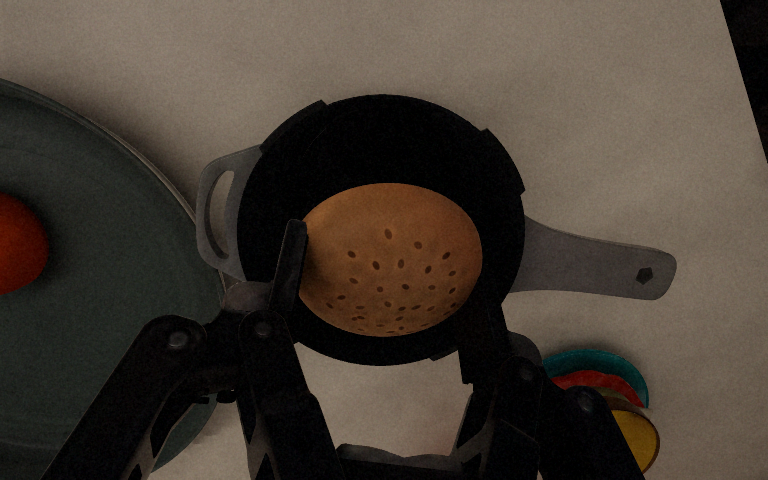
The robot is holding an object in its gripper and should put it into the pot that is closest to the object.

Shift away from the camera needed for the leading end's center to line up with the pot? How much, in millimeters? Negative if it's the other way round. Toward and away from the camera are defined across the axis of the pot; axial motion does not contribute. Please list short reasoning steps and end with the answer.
Leading end at (385, 256), pot at (382, 245)
Gap along the axis ≈ 15.1 mm
Pushed straight in, it lands at (384, 242)
Its miss has a component of 2.1 px closer to the camera
Scale that way ≈ 2.37 px/mm
Offset = 2.1 / 2.37 = 0.9 mm
=> 0.9
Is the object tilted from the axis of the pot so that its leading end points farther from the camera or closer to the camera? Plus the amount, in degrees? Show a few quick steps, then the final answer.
If it were straight, the object would be seen about 22° from end-on
It's seen about 45° from end-on
Its tail end leans 45 - 22 = 23° farther from the camera, so its leading end points closer to the camera
=> closer, 23°
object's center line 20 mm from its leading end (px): (384, 300)
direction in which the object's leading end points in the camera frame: [0.01, -0.68, 0.73]
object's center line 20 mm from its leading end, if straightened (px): (387, 280)
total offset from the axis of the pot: 1.2 mm
